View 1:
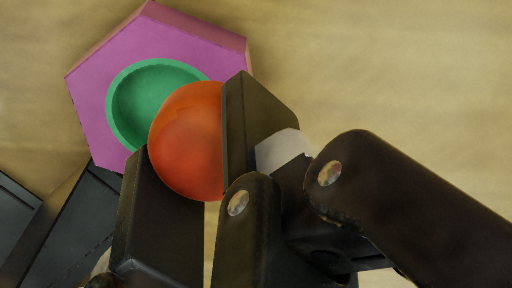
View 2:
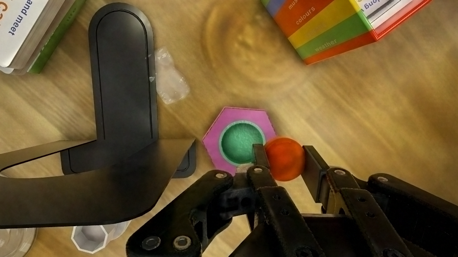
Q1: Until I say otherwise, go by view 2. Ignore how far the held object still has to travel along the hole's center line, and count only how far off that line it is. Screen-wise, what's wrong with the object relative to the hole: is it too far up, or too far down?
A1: It's too far down on the screen.
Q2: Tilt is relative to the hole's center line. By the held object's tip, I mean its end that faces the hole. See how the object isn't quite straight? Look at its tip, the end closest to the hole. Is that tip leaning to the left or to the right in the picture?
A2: Right
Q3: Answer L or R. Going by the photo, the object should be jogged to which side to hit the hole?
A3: L
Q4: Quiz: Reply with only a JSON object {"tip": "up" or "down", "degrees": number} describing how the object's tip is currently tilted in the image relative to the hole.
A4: {"tip": "down", "degrees": 4}
